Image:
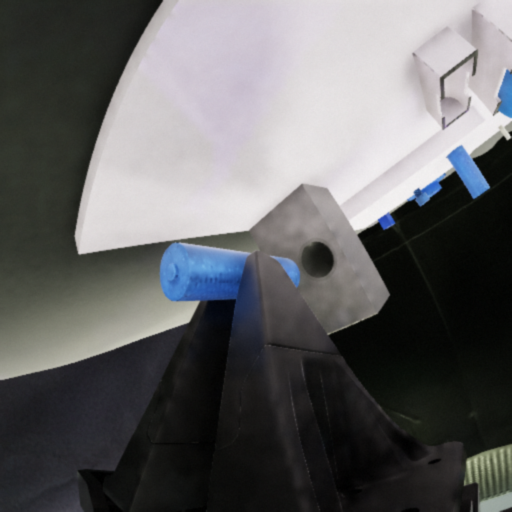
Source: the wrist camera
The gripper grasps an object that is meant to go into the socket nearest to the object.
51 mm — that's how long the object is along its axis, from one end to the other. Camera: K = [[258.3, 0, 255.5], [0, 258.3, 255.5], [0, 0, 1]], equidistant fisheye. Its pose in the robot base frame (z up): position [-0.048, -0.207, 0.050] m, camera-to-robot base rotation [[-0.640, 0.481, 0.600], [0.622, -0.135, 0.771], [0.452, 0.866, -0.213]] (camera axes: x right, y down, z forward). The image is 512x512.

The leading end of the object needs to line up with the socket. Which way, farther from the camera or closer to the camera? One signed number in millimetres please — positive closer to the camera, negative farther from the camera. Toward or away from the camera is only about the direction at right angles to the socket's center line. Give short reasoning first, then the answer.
Leading end at (284, 277), socket at (316, 259)
Gap along the axis ≈ 22.0 mm
Pushed straight in, it lands at (311, 266)
Its miss has a component of 7.9 px farther from the camera
Scale that way ≈ 1.92 px/mm
Offset = 7.9 / 1.92 = 4.1 mm
Answer: 4.1

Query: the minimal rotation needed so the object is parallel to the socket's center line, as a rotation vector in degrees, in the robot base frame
[-11, 0, 7]

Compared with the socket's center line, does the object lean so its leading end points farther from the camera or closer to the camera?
Farther

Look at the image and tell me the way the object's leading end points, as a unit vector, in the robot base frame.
[0.10, 0.98, 0.20]

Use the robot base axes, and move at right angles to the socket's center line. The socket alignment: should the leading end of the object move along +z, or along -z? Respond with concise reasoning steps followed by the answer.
Move down in the image ≈ -2.0 mm, along [0.17, 0.00, 0.99]
Move farther from the camera ≈ -4.1 mm, along [0.99, 0.02, -0.17]
z: -2.0 × 0.99 + -4.1 × -0.17 = -1.3 mm
Answer: -z

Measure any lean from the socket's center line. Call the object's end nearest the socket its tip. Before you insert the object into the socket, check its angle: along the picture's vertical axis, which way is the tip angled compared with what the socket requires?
Down

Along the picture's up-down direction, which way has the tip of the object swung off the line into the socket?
Downward

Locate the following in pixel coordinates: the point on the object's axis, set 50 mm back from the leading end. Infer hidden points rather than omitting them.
(172, 272)

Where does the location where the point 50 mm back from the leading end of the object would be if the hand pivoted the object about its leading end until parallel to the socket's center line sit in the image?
(174, 317)

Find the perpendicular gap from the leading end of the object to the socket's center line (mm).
4.6 mm
